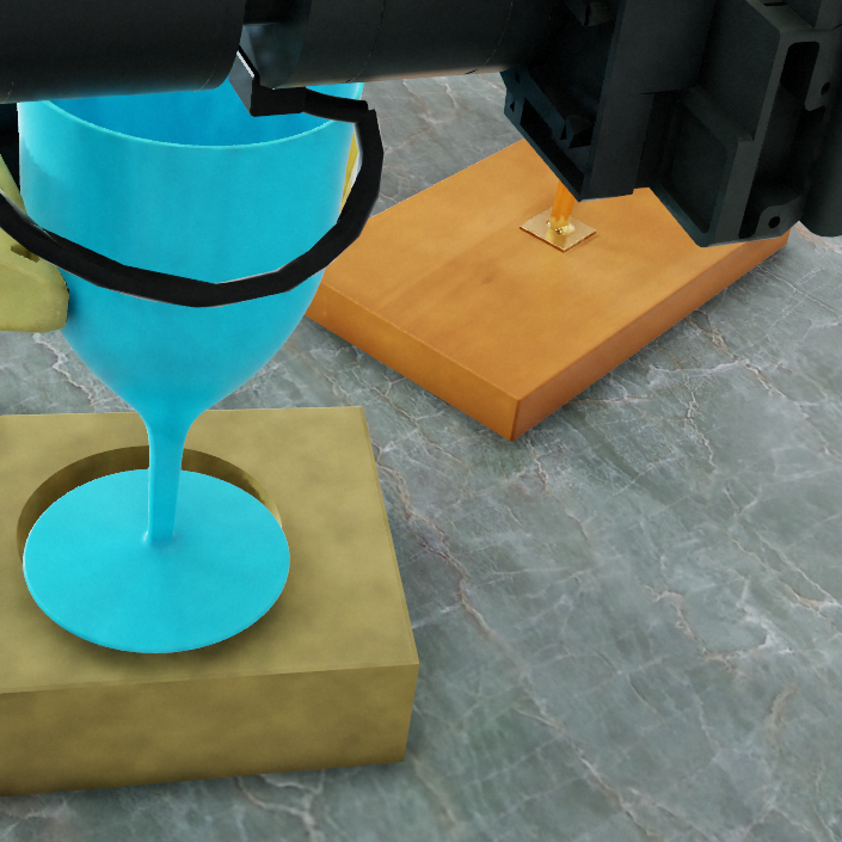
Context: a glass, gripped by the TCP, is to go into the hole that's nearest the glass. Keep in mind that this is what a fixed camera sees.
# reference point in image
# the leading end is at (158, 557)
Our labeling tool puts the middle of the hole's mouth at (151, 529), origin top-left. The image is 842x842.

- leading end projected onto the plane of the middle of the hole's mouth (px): (157, 578)
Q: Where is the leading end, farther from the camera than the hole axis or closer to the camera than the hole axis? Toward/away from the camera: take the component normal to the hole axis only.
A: closer
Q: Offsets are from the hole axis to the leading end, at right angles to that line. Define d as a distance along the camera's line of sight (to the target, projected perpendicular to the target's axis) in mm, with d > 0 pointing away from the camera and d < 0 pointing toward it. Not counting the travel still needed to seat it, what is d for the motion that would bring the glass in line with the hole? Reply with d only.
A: 21.1
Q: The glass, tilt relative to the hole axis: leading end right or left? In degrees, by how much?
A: left, 1 deg
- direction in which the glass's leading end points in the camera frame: [-0.18, 0.82, 0.54]
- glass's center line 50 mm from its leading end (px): (167, 426)
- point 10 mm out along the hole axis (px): (152, 505)
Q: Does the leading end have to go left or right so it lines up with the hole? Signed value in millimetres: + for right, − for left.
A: -2.5
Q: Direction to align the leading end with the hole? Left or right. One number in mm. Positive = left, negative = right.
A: 2.5
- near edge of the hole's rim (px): (146, 623)
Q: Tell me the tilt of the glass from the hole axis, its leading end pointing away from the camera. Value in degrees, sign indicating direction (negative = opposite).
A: 0
